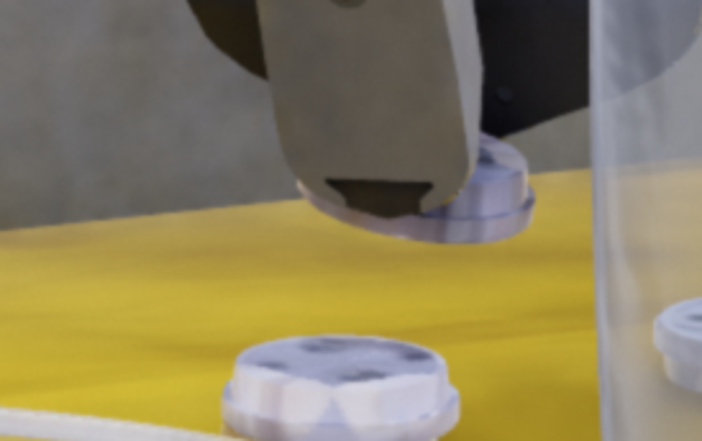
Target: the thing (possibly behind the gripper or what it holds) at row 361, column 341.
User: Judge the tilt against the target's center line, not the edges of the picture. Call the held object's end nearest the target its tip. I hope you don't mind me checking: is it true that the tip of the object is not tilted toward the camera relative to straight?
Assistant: Yes

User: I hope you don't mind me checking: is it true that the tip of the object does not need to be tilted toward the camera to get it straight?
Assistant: No

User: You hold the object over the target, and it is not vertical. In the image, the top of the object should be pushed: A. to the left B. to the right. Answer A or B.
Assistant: A

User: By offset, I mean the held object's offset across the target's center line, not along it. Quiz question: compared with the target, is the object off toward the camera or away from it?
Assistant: Away from it

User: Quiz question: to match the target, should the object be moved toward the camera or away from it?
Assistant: Toward it
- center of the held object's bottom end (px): (414, 205)
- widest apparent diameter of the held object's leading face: 235 px
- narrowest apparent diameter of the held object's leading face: 72 px
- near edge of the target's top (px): (339, 389)
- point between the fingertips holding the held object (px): (414, 203)
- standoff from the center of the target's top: 16 mm
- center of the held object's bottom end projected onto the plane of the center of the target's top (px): (410, 349)
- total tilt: 9 degrees
